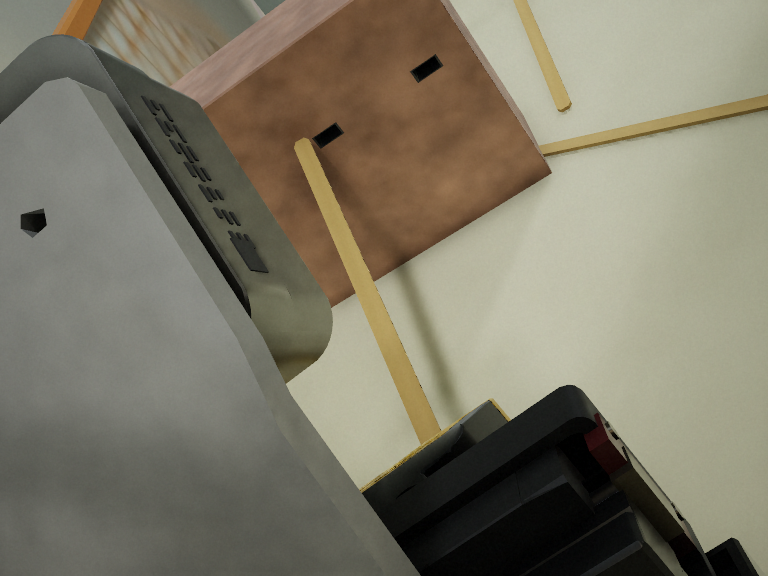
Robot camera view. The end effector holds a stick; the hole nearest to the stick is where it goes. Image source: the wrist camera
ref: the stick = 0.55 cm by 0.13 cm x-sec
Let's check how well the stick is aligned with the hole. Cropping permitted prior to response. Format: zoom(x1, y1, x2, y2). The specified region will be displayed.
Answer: zoom(240, 60, 380, 200)
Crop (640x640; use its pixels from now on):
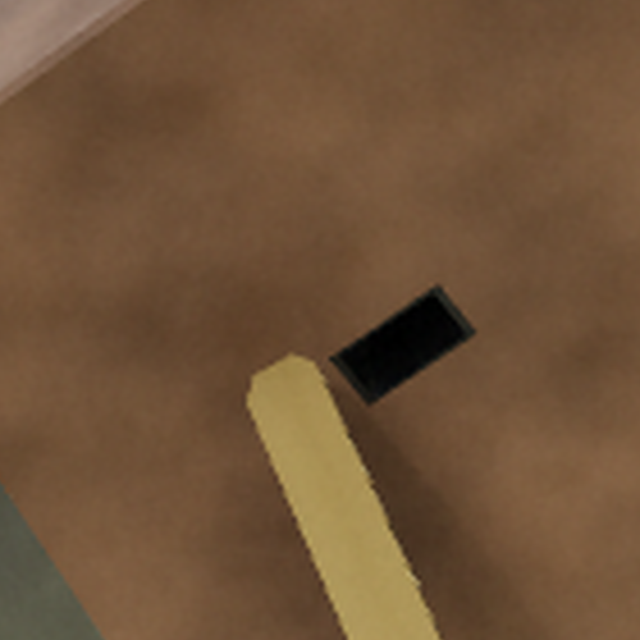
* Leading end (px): (277, 371)
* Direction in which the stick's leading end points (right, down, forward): [-0.31, -0.68, 0.66]
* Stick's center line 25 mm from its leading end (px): (371, 586)

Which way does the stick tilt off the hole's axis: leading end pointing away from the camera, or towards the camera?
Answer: Towards

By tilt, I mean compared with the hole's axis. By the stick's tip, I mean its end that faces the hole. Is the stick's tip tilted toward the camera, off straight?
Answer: Yes.
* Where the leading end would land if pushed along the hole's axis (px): (277, 356)

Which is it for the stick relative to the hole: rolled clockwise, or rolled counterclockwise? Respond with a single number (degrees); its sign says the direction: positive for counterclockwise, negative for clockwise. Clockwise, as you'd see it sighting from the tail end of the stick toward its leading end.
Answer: -9

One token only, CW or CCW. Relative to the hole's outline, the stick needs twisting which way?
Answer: CCW
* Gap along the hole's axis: 2.3 mm
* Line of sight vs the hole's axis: 26 degrees
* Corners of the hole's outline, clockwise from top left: (339, 356), (433, 292), (467, 335), (373, 398)

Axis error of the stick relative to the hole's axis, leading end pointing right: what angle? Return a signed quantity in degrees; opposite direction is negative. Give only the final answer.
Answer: -14

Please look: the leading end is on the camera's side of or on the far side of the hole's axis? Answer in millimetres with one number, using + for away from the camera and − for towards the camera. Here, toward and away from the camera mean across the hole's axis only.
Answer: 0.6

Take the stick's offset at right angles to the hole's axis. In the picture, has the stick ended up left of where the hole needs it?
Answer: Yes
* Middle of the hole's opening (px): (403, 345)
